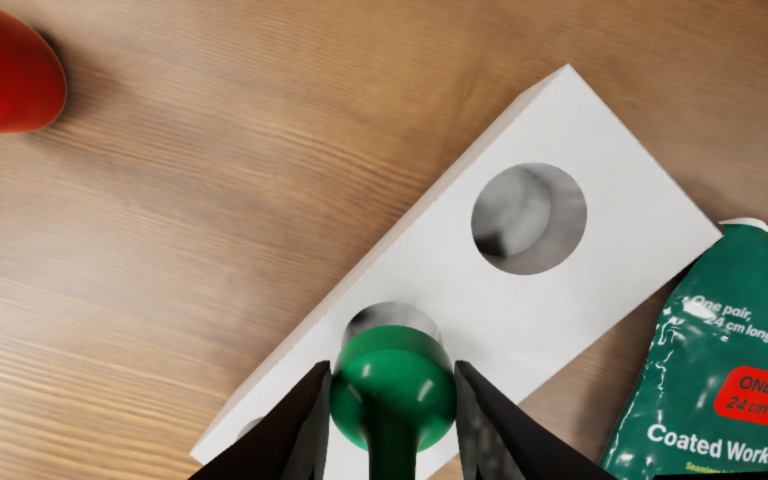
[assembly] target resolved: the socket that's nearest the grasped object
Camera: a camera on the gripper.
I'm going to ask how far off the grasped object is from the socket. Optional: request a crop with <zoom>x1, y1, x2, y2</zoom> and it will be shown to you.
<zoom>180, 140, 520, 480</zoom>
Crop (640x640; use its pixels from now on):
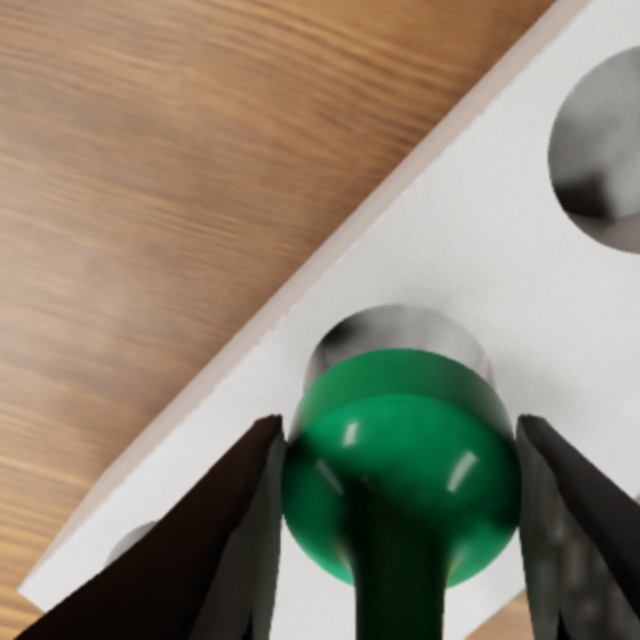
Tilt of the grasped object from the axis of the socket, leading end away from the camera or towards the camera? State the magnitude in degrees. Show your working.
If it were straight, the grasped object would be seen about 35° from end-on
It's seen about 41° from end-on
Its back end leans 41 - 35 = 6° away from the camera, so its leading end points towards the camera
=> towards, 6 deg
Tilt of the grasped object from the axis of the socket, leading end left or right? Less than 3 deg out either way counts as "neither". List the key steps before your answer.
Leading end at (401, 444)
30 mm back along its center line: (400, 602)
If it were straight, that would be at (398, 583)
The difference has a component of 2.4 px right
At about 7.41 px/mm, that's 2.4 / 7.41 = 0.3 mm
Its back end leans asin(0.3 / 30) = 1° that way, so its leading end points left
=> neither
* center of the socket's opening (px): (399, 394)
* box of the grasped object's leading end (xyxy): [289, 347, 512, 531]
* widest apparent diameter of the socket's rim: 193 px
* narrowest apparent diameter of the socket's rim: 174 px
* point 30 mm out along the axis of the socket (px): (396, 491)
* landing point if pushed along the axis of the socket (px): (402, 387)
